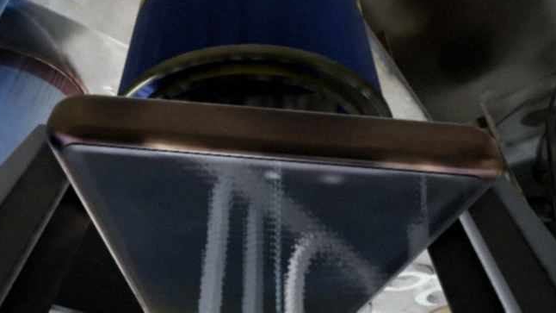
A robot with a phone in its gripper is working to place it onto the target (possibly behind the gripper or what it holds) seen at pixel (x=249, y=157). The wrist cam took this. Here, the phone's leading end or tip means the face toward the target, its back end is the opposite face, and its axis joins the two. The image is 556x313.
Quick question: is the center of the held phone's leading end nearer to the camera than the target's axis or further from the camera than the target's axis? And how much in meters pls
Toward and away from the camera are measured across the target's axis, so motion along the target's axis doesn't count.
0.002 m nearer

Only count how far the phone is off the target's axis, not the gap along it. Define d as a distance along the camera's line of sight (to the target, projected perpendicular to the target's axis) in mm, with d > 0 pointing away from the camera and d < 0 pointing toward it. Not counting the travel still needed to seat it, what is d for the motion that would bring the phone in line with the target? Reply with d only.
2

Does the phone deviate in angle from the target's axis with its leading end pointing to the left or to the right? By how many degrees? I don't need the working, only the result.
3.5° right

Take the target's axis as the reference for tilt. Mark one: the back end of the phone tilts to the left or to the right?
left

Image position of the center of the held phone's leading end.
[250, 264]

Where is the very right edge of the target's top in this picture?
[391, 157]

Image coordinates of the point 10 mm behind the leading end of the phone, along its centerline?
[248, 296]

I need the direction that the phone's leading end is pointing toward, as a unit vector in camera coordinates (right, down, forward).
[0.06, -0.80, 0.60]

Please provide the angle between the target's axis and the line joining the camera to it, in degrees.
56.9

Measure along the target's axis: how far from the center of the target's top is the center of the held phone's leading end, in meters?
0.043 m

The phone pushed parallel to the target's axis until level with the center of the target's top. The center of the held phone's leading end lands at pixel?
[250, 155]
